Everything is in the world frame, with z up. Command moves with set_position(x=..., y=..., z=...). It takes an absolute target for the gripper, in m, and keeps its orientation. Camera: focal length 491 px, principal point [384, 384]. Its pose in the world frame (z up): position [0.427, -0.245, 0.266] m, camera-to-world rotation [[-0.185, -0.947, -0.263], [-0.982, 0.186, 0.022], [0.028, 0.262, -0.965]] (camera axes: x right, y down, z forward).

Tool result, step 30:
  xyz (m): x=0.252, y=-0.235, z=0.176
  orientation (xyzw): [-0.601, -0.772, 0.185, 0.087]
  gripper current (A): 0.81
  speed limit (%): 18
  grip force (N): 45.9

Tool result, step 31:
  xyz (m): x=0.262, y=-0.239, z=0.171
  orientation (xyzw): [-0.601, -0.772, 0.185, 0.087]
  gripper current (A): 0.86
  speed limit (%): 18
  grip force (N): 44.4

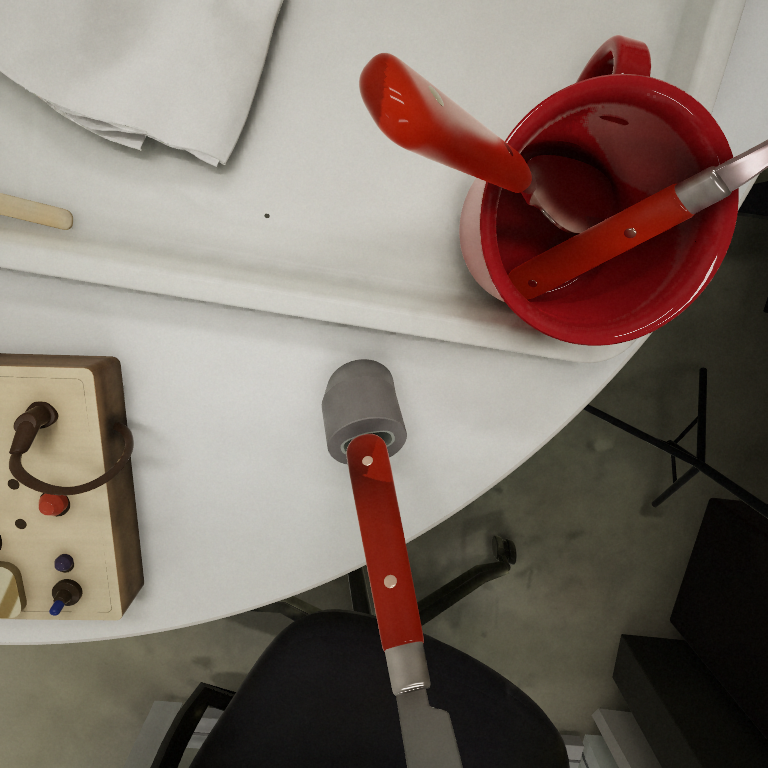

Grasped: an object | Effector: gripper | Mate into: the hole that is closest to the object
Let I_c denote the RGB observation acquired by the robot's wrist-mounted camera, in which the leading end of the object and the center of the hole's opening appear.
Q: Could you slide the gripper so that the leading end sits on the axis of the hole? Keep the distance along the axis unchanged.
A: set_position(x=0.252, y=-0.240, z=0.164)
